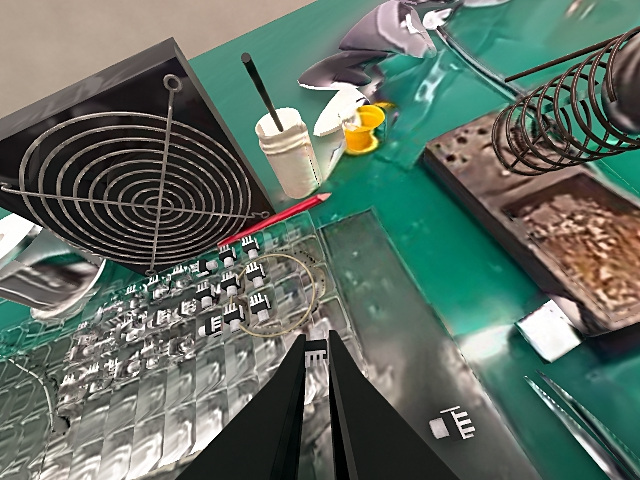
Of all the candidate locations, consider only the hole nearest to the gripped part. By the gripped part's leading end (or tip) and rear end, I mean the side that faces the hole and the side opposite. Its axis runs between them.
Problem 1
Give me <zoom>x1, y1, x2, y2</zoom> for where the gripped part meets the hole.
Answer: <zoom>270, 270, 400, 400</zoom>
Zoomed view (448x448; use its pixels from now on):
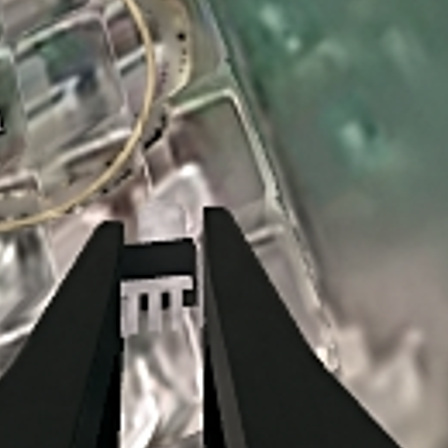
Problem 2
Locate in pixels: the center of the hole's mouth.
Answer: (251, 305)
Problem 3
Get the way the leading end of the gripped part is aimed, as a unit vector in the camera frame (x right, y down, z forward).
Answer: [0.21, 0.70, 0.68]
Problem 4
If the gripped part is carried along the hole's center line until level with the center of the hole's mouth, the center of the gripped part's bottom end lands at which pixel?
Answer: (210, 313)
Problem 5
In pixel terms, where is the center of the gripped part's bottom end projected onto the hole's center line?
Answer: (218, 279)
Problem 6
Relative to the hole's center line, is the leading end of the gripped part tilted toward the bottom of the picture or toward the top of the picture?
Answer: down
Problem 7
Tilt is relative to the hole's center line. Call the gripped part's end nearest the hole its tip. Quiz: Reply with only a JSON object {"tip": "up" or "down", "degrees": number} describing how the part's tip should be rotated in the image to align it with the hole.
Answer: {"tip": "up", "degrees": 13}
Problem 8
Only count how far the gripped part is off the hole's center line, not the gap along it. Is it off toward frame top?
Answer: No
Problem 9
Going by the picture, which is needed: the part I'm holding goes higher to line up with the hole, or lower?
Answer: higher
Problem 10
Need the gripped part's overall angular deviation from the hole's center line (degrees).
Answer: 13 deg
